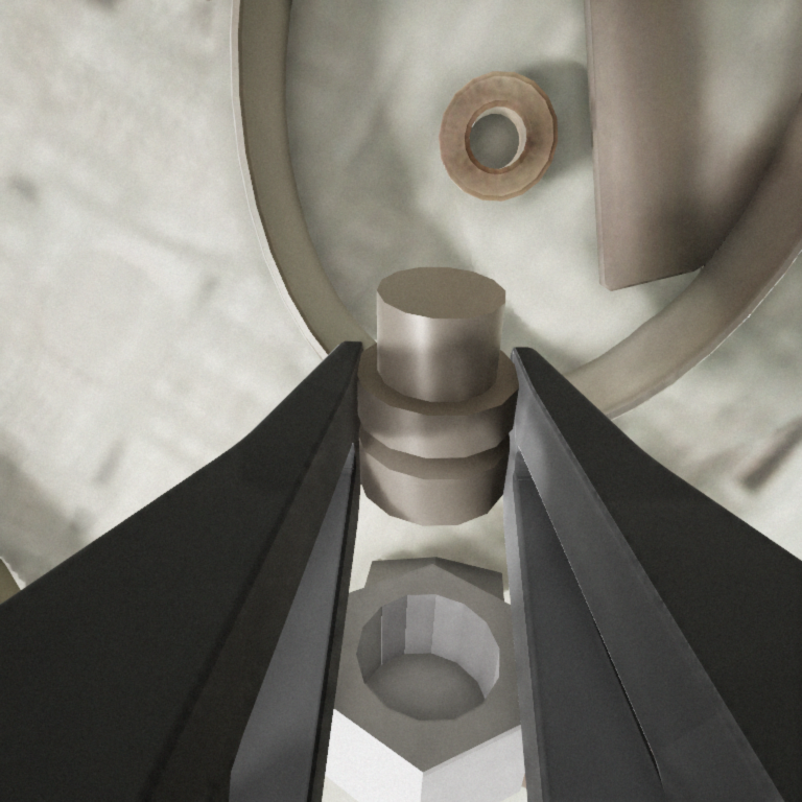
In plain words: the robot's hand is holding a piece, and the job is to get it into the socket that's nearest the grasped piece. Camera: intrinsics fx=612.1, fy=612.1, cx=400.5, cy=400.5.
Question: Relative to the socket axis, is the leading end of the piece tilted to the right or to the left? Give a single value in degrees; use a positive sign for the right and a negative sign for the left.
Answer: 0
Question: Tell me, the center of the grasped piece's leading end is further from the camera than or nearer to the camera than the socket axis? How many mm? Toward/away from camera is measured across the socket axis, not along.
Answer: Further, 5.2 mm
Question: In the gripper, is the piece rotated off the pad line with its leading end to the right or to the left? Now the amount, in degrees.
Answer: Left, 1 deg
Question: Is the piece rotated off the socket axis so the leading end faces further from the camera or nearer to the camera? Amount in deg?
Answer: Further, 2 deg
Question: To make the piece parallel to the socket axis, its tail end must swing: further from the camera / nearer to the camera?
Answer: Further
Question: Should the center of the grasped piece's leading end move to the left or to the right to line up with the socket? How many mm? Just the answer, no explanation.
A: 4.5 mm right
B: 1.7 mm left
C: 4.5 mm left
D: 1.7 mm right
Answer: D
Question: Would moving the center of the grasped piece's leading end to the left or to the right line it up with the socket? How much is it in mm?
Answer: Right, 1.7 mm
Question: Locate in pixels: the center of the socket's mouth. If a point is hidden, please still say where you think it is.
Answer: (428, 651)
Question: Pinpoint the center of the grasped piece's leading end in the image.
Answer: (431, 473)
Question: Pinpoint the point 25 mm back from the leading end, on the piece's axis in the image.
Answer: (441, 322)
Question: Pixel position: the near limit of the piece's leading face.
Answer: (426, 526)
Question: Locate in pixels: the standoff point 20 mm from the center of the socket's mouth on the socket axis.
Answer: (435, 569)
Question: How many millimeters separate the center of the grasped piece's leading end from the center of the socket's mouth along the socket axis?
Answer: 34.4 mm
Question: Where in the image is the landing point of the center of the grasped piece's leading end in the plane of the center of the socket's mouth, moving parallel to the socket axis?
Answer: (420, 624)
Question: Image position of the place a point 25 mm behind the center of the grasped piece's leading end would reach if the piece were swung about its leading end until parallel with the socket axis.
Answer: (441, 320)
